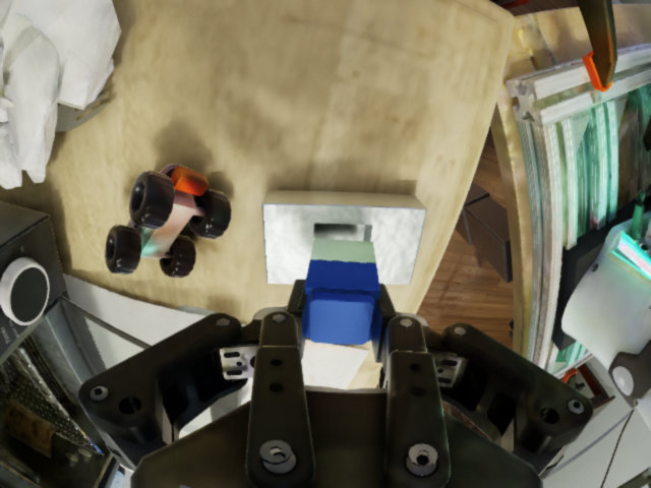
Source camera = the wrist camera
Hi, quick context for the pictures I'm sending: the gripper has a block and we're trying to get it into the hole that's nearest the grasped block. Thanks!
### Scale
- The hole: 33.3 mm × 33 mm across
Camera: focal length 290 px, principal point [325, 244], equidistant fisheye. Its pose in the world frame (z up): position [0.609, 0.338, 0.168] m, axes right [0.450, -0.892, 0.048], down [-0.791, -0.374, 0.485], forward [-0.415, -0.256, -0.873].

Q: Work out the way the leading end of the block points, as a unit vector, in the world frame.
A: [0.06, -0.08, -1.00]

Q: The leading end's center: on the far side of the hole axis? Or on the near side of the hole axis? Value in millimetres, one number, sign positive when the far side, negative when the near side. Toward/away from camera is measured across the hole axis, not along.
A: 2.9

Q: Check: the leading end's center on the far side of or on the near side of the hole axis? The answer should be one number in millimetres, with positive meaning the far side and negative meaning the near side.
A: 2.9

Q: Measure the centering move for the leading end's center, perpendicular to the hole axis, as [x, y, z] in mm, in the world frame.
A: [3.0, 0.7, 0.0]

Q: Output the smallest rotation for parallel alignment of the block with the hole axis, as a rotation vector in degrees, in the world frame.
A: [5, 3, 0]

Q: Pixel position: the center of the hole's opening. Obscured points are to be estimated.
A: [341, 249]

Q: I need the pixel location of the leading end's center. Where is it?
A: [342, 264]

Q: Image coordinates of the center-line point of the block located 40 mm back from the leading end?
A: [341, 314]

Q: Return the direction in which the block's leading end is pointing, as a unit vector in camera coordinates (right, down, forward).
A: [0.05, -0.50, 0.87]

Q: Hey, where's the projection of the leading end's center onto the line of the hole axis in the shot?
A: [343, 259]

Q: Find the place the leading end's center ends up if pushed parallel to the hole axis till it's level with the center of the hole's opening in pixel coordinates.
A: [340, 254]
